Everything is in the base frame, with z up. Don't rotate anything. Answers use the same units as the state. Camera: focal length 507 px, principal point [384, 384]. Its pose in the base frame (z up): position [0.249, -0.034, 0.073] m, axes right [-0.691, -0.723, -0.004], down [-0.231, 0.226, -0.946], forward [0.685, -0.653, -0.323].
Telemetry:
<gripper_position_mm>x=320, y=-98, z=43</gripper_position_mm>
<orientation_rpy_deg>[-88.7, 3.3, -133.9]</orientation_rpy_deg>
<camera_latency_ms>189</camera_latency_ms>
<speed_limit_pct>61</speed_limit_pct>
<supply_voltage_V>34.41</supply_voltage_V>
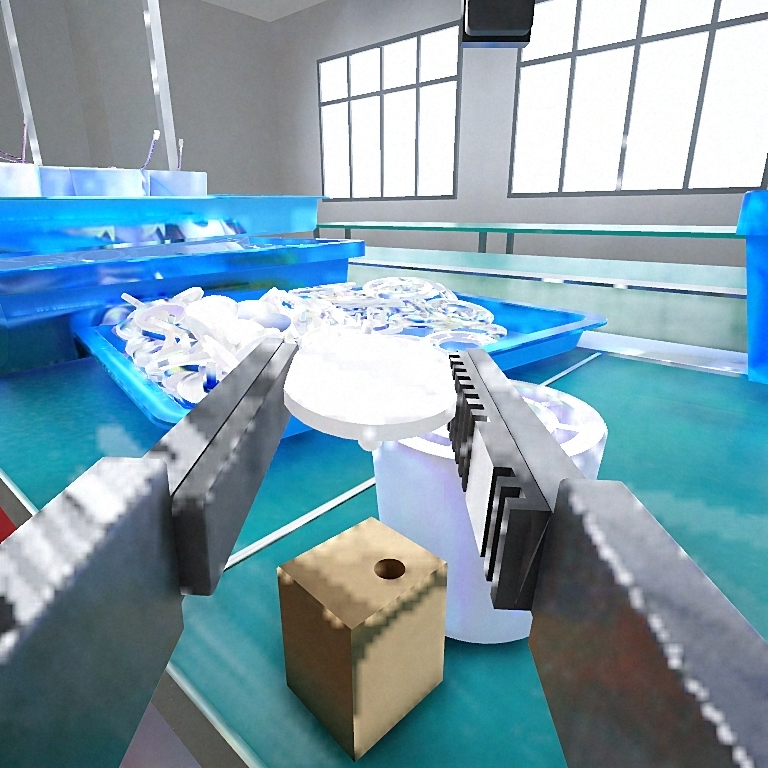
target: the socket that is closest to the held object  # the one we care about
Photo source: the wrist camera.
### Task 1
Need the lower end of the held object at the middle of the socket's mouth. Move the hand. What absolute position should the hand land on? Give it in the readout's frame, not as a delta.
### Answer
x=316, y=-100, z=16

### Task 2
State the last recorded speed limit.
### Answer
61%
